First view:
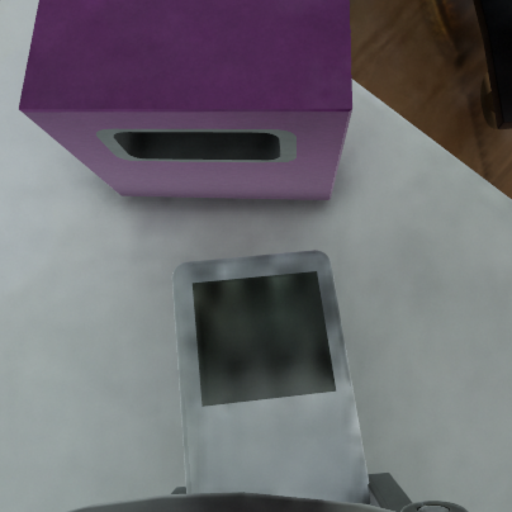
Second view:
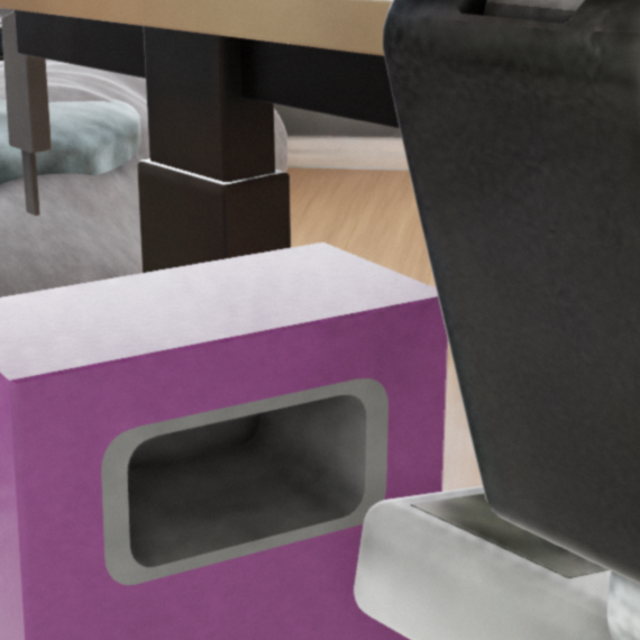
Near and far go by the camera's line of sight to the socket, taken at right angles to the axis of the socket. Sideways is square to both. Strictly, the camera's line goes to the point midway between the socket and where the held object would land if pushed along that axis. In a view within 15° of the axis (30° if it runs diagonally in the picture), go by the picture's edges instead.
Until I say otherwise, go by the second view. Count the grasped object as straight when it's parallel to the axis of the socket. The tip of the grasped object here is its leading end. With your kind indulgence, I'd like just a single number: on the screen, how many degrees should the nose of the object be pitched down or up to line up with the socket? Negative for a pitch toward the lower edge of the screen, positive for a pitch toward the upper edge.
+7°
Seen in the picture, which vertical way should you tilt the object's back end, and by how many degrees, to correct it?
Down, 7°
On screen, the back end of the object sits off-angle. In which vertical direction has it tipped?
Up
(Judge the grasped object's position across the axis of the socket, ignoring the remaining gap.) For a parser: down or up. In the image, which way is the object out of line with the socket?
up
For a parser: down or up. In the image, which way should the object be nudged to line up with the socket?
down
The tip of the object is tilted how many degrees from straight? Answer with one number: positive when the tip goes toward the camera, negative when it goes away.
+6°
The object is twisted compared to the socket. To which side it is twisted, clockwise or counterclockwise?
Clockwise
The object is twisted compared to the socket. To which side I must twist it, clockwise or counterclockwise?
Counterclockwise
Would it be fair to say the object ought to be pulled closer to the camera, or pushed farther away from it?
pulled
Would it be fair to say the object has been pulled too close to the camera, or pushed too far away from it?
pushed
